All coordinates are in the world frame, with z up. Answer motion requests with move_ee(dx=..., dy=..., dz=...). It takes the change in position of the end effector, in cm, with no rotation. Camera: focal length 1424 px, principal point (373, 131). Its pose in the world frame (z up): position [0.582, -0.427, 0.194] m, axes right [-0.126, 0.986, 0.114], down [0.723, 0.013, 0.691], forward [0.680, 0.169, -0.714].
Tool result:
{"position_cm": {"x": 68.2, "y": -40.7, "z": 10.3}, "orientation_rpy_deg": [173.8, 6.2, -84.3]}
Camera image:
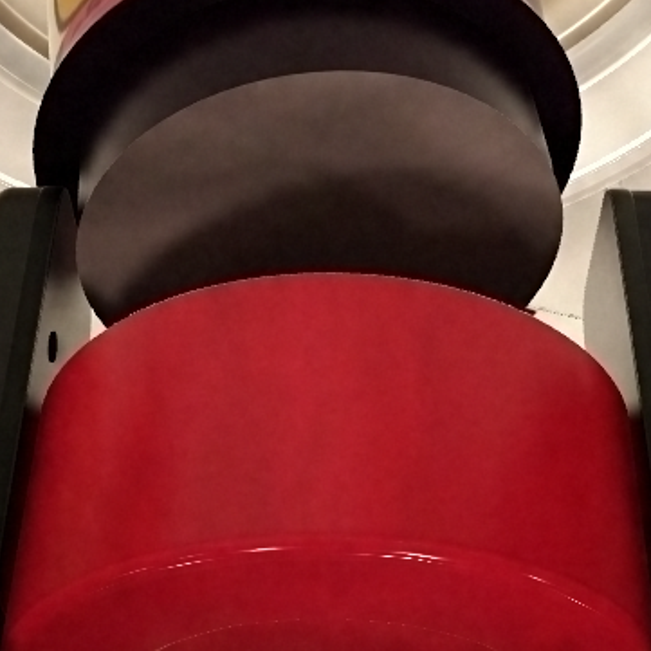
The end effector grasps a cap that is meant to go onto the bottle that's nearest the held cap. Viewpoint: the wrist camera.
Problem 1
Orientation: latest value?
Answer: [173.8, 6.2, -84.3]
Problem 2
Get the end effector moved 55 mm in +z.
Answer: move_ee(dx=0.0, dy=0.0, dz=5.5)
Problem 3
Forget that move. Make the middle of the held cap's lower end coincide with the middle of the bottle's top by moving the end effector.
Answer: move_ee(dx=-1.0, dy=-0.1, dz=-1.3)
